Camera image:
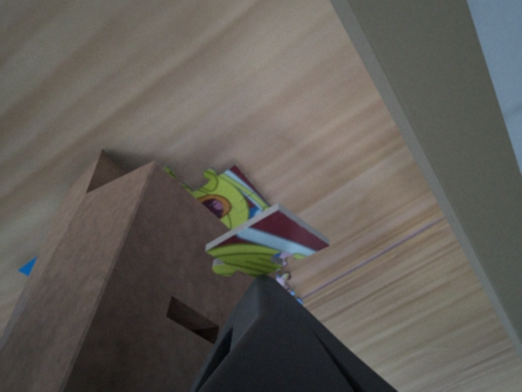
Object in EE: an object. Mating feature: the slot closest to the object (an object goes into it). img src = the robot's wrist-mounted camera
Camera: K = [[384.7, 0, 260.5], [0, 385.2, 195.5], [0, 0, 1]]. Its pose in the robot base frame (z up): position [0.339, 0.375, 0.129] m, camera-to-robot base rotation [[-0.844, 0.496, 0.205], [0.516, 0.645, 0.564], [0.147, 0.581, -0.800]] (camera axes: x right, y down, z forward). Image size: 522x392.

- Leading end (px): [217, 270]
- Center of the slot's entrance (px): [194, 321]
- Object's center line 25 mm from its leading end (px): [305, 225]
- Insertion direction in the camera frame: [-0.83, 0.29, 0.48]
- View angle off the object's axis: 47°
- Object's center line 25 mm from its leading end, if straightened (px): [318, 244]
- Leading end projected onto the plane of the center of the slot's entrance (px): [170, 282]

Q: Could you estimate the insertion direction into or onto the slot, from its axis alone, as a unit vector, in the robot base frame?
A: [0.94, 0.03, -0.33]

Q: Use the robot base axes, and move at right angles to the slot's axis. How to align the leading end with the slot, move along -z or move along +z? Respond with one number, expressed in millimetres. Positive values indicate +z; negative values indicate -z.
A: +4.6

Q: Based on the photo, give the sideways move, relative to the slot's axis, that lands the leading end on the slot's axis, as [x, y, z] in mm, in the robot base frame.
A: [1.3, 11.0, 4.6]

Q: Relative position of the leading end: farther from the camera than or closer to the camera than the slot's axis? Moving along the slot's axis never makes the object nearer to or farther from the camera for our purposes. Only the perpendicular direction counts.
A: Closer

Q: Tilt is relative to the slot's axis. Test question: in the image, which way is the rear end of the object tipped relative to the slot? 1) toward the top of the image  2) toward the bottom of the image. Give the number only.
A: 1

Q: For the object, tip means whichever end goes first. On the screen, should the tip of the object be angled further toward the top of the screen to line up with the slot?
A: Yes

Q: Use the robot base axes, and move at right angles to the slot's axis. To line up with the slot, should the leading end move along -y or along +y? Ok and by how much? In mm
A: +y, 11.0 mm

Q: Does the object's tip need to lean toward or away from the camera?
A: It needs to lean toward the camera.

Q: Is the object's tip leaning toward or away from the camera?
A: It's leaning away from the camera.
